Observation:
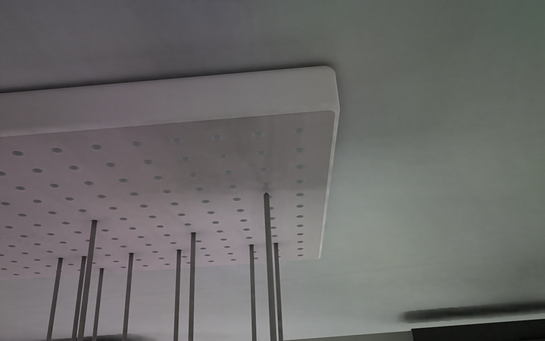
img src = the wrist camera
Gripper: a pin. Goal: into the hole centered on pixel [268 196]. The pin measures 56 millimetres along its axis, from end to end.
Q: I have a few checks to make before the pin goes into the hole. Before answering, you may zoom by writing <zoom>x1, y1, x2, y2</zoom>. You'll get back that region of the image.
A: <zoom>210, 160, 350, 300</zoom>
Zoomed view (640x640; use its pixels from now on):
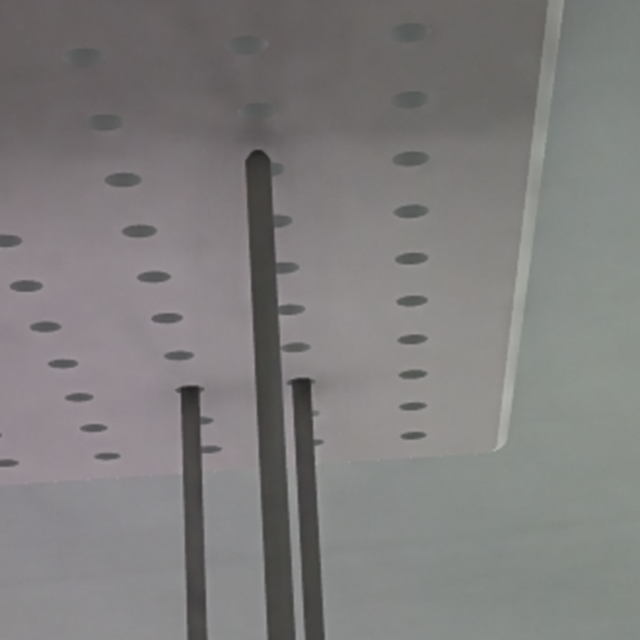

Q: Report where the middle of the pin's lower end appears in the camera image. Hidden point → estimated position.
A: (257, 152)

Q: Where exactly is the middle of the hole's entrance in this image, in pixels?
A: (266, 169)

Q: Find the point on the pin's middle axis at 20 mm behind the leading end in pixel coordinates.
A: (272, 445)

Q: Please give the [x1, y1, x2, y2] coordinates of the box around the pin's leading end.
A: [244, 147, 270, 157]

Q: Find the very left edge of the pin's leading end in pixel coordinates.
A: (244, 152)

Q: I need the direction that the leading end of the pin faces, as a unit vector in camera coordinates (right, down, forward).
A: [-0.05, -0.89, 0.45]

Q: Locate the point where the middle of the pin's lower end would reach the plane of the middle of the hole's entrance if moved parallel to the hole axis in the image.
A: (256, 140)

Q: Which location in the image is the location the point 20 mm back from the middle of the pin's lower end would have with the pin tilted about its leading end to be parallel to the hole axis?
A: (271, 447)

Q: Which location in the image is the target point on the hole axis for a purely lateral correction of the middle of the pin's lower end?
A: (266, 181)

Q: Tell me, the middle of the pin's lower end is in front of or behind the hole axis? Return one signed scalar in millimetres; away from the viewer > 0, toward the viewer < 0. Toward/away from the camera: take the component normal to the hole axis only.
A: -5

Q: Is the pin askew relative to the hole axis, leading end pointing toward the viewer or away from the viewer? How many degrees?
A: 1° away

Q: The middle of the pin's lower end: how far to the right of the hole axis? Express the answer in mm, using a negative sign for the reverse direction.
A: -1

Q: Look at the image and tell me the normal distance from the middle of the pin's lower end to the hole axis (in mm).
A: 5
